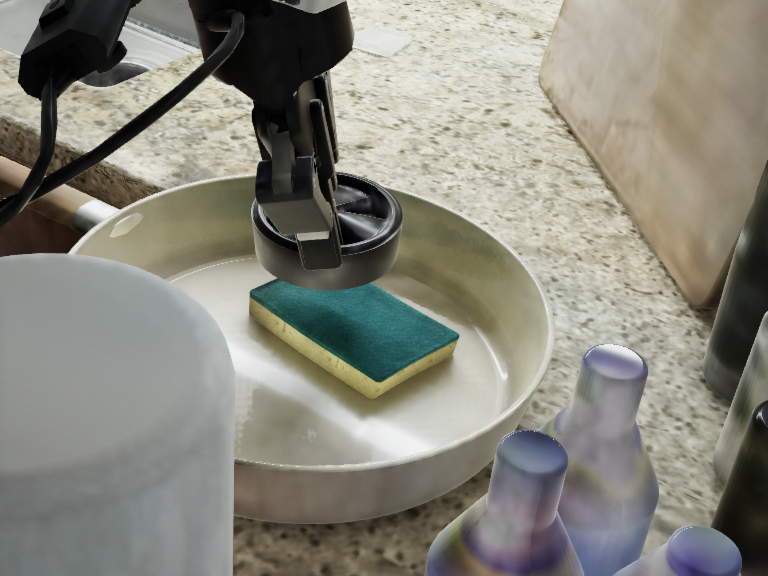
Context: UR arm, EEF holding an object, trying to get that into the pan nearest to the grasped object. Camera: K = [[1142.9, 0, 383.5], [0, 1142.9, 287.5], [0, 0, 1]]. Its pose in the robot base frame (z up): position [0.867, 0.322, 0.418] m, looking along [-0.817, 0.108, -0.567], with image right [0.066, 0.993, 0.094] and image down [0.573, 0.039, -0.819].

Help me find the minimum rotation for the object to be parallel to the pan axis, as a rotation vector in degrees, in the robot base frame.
[-2, -1, 0]
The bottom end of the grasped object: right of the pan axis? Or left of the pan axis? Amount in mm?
9 mm right
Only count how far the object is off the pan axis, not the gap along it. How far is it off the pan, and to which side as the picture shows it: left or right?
9 mm to the right
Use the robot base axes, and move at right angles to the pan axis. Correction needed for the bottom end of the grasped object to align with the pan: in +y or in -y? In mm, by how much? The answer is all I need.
11 mm -y
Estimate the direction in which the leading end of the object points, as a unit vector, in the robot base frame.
[-0.02, 0.03, -1.00]
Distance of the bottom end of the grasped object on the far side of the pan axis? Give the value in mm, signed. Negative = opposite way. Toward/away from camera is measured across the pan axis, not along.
35
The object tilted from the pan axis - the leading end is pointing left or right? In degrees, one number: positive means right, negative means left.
2
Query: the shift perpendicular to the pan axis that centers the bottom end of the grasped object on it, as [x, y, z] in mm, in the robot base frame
[34.6, -11.4, 0.0]
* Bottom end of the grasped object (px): (326, 247)
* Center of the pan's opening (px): (306, 295)
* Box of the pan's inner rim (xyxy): [54, 174, 548, 464]
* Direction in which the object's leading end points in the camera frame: [-0.06, 0.81, 0.59]
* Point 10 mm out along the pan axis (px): (307, 280)
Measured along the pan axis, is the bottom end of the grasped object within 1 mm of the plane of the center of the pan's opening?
No
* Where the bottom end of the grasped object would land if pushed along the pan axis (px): (325, 262)
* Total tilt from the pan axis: 2°
